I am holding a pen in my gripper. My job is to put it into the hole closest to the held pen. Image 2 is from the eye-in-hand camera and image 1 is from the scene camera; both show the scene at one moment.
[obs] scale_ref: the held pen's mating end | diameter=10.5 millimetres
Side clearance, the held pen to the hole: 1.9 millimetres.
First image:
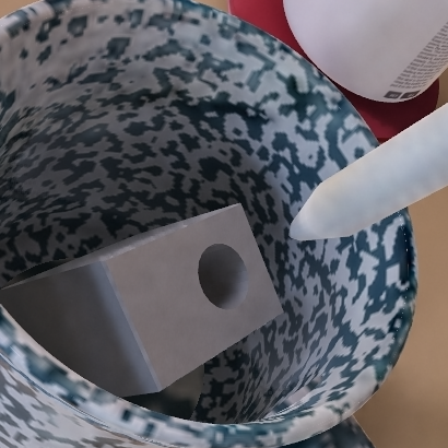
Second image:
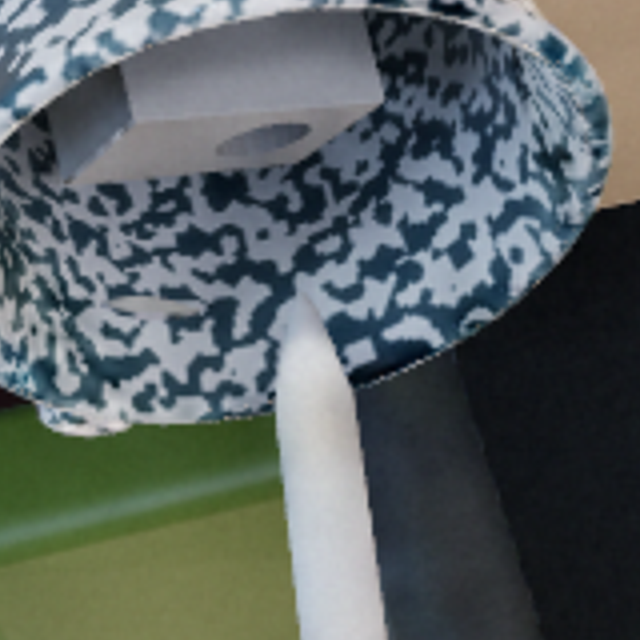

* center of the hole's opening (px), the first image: [224, 276]
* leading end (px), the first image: [291, 234]
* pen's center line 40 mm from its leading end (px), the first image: [424, 158]
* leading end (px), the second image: [300, 293]
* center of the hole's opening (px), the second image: [262, 140]
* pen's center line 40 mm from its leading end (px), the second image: [335, 572]
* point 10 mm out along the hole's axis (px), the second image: [279, 205]
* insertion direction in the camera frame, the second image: [-0.21, -0.95, 0.22]
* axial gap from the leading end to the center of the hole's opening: 24.3 mm
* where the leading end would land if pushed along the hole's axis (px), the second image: [259, 129]
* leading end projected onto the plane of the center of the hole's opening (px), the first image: [204, 258]
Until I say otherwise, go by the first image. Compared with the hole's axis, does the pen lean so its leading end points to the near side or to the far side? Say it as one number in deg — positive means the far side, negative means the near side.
15
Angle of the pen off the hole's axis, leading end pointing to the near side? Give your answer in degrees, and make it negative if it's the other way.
-15
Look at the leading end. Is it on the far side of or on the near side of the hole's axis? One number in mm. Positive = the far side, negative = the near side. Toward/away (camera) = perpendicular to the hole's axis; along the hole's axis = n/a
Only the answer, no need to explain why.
-4.1
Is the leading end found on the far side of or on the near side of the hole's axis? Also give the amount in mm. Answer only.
near side, 4.1 mm
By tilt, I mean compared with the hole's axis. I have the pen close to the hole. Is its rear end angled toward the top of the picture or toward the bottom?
Top
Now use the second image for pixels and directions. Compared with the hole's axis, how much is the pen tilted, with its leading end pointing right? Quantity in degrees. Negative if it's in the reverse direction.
6
